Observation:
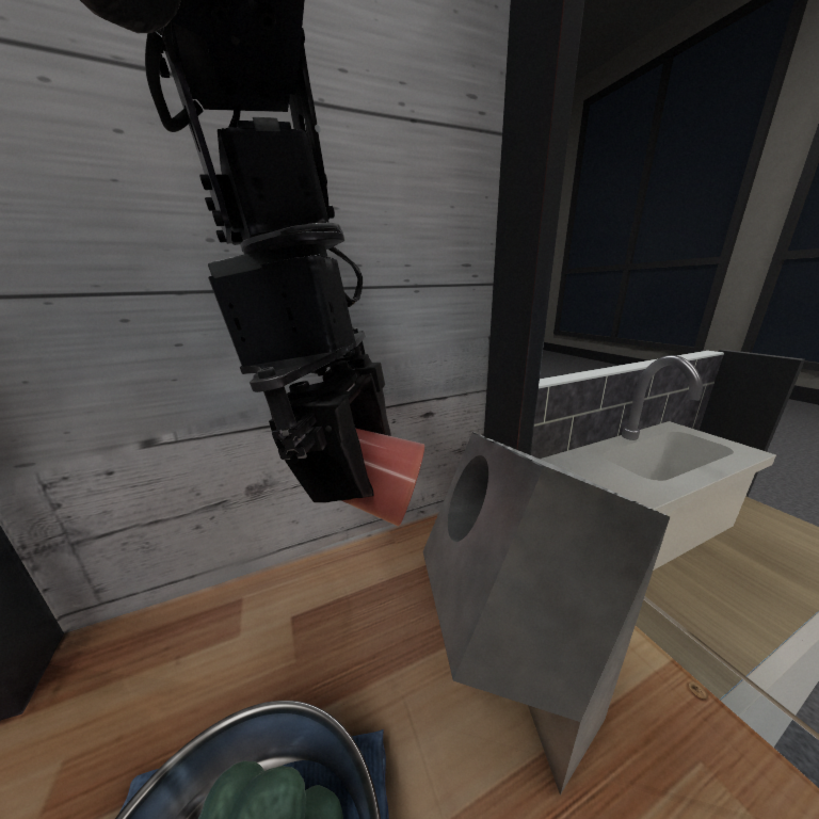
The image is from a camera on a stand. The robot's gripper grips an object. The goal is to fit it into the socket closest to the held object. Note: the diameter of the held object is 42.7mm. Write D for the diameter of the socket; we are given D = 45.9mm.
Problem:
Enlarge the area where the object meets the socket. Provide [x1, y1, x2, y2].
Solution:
[330, 400, 510, 580]
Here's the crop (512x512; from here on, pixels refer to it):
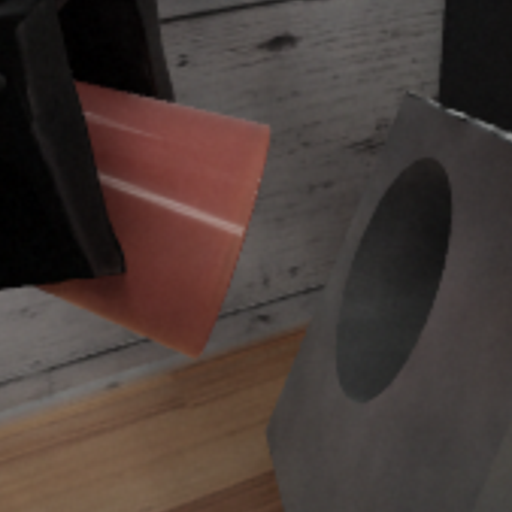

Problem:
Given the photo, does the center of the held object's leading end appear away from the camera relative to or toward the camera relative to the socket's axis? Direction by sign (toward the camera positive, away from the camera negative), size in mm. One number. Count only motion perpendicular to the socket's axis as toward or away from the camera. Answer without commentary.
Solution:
+0.3

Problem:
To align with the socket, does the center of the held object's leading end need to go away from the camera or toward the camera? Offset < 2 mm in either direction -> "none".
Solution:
none

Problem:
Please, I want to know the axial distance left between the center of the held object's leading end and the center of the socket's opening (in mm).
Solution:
29.7 mm

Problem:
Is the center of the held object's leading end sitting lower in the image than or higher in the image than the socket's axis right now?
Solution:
Lower

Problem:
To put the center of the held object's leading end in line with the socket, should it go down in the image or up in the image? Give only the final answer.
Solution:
Up

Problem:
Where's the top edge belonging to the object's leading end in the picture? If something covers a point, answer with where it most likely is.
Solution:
[269, 126]

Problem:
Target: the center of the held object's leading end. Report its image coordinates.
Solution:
[233, 239]

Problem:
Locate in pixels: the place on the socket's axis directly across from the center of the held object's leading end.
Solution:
[240, 217]

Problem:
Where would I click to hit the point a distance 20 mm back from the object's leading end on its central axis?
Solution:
[128, 203]

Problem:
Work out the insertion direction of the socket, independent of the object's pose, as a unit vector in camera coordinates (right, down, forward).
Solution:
[0.92, 0.37, 0.09]

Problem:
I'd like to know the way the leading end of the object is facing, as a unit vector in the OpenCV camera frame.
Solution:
[0.95, 0.32, 0.00]

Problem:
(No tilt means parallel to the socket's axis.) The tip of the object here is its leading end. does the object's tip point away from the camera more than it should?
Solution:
no

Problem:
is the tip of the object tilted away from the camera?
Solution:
no

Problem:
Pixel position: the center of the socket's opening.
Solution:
[389, 275]

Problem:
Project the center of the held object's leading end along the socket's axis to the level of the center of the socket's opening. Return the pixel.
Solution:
[382, 296]

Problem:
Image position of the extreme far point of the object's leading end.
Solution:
[226, 234]
